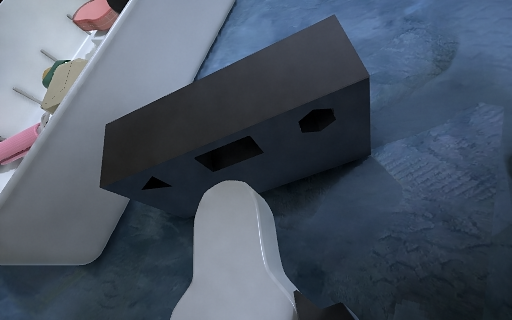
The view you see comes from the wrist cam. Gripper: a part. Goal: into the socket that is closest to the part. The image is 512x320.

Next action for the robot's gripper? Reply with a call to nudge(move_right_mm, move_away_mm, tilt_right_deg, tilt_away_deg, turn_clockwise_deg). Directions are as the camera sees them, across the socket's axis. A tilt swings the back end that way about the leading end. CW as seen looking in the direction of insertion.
nudge(1.1, 8.0, 6, 1, 1)
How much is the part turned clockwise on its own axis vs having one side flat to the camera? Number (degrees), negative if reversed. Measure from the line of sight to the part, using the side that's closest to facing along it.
-26
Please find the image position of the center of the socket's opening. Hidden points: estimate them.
[229, 155]
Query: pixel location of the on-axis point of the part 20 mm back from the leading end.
[235, 231]
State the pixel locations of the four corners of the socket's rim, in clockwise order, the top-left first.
[193, 157], [249, 135], [264, 152], [213, 172]
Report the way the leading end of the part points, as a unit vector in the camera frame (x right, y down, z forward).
[-0.09, -0.86, 0.51]
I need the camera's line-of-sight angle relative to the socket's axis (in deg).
59 degrees
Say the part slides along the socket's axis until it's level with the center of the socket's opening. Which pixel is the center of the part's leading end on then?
[226, 147]
